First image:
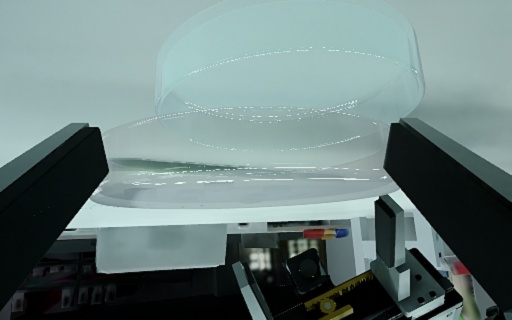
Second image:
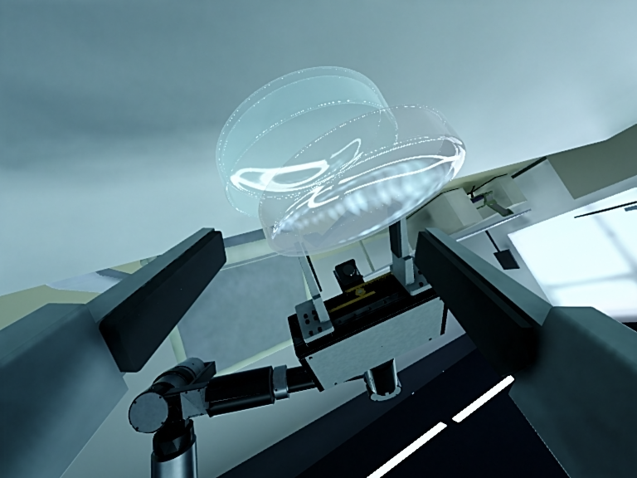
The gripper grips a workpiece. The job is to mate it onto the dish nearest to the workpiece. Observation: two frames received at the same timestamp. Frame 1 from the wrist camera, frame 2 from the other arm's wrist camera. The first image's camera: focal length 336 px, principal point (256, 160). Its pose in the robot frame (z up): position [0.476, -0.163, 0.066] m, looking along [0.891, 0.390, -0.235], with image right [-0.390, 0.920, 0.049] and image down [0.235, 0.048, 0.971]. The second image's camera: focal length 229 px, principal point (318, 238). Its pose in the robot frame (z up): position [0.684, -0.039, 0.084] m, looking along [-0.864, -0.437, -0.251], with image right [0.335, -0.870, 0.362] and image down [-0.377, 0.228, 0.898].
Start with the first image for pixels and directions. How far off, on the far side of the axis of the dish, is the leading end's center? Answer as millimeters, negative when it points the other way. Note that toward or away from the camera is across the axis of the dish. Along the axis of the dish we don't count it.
-1.6
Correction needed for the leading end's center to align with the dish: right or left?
Right
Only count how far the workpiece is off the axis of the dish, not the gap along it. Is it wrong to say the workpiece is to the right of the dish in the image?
Yes
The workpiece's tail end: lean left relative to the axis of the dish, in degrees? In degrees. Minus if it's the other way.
0.6
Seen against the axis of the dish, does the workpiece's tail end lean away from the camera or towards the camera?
Away
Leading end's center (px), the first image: (246, 155)
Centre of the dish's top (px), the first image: (286, 118)
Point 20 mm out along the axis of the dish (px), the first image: (290, 169)
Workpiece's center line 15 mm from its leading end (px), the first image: (247, 194)
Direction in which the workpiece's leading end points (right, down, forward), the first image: [-0.04, -0.98, 0.19]
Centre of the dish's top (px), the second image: (315, 178)
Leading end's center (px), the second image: (351, 189)
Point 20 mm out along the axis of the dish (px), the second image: (328, 208)
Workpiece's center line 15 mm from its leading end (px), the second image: (362, 212)
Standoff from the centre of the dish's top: 13.9 mm
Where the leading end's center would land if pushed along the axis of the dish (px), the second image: (341, 169)
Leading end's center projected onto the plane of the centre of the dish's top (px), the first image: (244, 120)
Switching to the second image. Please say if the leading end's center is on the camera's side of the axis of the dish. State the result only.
No
